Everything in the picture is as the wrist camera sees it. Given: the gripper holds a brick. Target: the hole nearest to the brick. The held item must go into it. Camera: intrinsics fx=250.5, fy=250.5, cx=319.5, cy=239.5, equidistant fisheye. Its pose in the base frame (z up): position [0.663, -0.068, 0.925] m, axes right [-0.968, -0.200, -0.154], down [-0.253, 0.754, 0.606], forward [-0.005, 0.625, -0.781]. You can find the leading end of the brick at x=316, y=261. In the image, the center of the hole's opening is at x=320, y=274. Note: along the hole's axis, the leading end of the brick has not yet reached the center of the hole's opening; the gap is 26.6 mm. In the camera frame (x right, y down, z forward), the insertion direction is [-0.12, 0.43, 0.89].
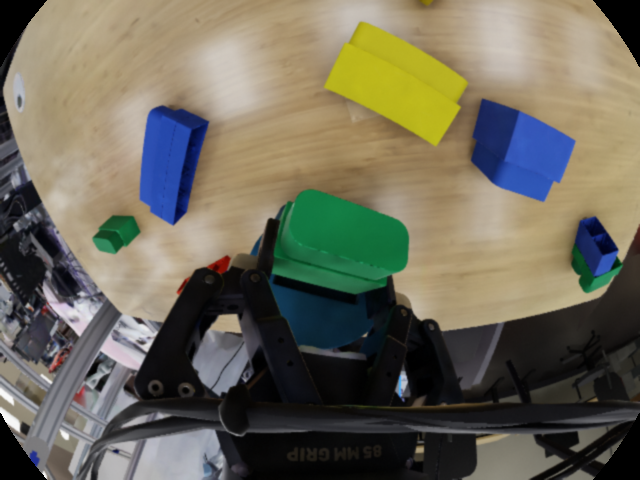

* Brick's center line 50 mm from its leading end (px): x=348, y=236
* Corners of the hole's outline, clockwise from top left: x=284, y=243, x=365, y=264, x=357, y=305, x=272, y=283
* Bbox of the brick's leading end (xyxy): [264, 226, 361, 294]
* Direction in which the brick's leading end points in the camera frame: [-0.32, 0.31, 0.90]
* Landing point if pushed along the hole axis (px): x=312, y=273
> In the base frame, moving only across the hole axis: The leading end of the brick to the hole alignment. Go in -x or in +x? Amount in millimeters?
-x, 5.5 mm
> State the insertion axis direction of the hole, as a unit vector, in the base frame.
[0.00, 0.91, -0.42]
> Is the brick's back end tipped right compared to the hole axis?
Yes
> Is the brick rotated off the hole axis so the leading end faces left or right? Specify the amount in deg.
Left, 13°
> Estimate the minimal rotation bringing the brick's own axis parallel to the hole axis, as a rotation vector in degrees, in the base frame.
[4, 5, 12]
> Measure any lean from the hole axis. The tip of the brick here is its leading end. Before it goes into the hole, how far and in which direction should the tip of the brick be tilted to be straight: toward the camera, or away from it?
3° toward the camera
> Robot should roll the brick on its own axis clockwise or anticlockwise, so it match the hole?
clockwise
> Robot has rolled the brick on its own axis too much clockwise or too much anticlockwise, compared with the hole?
anticlockwise
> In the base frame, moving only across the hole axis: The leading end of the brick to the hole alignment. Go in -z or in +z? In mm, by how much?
-z, 1.0 mm
